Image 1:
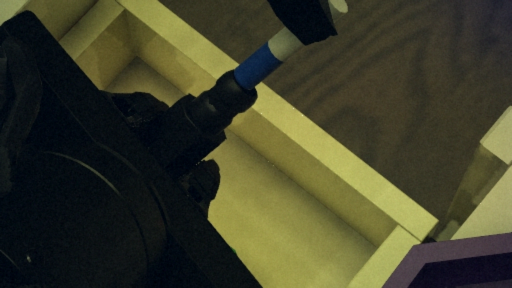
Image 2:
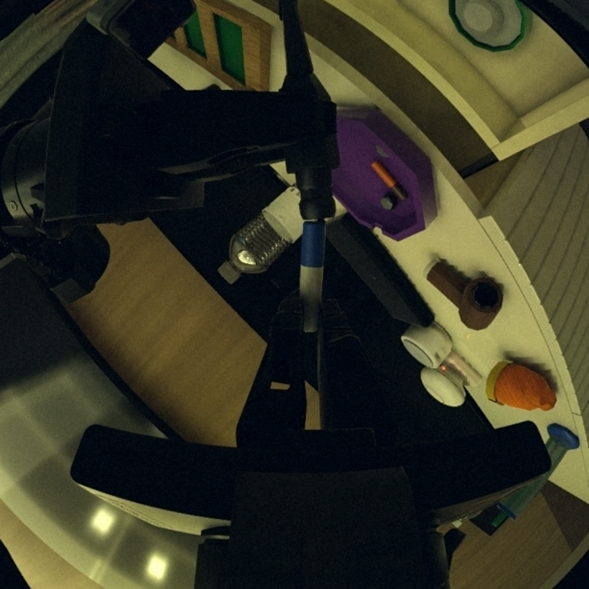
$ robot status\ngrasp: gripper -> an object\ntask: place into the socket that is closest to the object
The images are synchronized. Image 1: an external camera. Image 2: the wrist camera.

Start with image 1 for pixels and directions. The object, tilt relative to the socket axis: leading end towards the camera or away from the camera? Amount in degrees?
away, 10 degrees
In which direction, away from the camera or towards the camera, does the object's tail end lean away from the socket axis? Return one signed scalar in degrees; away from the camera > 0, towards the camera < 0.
-10
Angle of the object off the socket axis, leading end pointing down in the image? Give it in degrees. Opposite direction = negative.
-1
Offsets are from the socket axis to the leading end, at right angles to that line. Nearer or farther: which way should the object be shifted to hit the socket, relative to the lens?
Farther
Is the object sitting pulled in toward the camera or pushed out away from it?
Pulled in toward the camera, 1.9 mm.
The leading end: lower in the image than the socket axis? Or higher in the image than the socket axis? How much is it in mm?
higher, 1.6 mm
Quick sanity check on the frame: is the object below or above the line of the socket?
Above
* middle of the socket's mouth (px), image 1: [244, 84]
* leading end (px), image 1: [242, 79]
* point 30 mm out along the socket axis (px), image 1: [312, 26]
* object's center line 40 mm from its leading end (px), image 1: [329, 8]
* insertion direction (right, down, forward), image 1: [-0.72, 0.59, 0.37]
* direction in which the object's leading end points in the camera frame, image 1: [-0.67, 0.52, 0.52]
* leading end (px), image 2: [314, 221]
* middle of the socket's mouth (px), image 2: [318, 217]
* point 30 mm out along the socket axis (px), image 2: [327, 291]
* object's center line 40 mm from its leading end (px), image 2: [308, 319]
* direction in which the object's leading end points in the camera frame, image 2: [0.04, -0.95, -0.32]
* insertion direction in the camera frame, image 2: [-0.13, -0.94, -0.30]
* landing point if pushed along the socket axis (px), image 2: [314, 218]
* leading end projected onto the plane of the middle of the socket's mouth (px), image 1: [240, 81]
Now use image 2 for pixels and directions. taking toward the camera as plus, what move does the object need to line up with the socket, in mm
-1.7 mm
